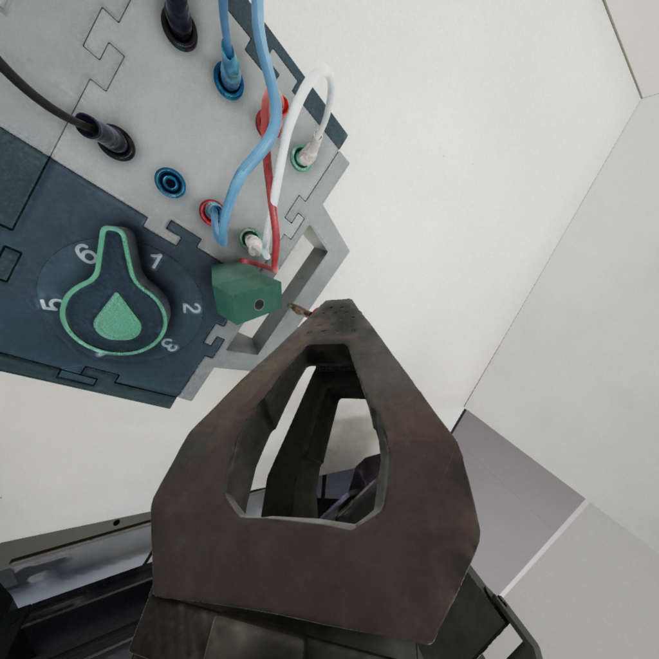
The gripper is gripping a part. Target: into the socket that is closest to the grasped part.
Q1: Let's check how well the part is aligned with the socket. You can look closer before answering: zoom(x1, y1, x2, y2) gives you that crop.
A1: zoom(240, 250, 340, 350)
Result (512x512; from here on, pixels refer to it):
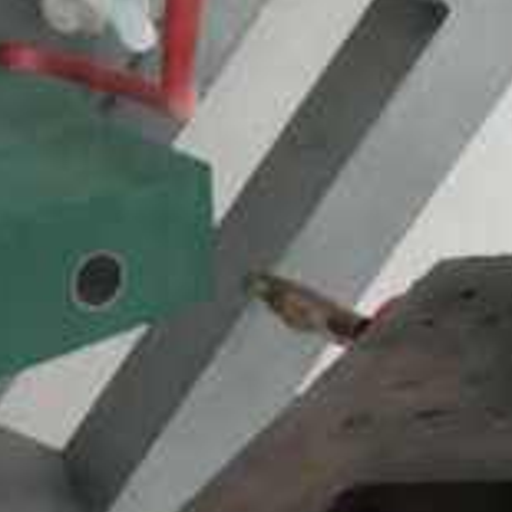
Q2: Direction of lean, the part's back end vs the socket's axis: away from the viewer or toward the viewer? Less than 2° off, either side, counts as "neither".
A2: neither
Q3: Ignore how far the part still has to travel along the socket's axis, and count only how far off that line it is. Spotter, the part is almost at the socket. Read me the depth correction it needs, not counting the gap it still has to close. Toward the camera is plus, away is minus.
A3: +9.8 mm
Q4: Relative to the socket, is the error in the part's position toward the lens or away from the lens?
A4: Away from the lens
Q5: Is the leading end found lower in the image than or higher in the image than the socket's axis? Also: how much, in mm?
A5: Higher, 5.6 mm
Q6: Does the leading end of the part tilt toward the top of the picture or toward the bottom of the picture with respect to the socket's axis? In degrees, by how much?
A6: 0°
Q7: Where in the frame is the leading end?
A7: [250, 284]
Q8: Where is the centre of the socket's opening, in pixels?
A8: [99, 280]
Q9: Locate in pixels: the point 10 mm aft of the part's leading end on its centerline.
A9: [325, 319]
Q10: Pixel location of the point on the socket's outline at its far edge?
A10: [119, 289]
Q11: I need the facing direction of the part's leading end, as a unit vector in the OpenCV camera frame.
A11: [-0.76, -0.37, 0.54]
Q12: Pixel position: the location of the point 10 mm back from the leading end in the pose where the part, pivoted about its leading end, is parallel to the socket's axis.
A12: [326, 319]
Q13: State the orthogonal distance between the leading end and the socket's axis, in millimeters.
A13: 11.3 mm
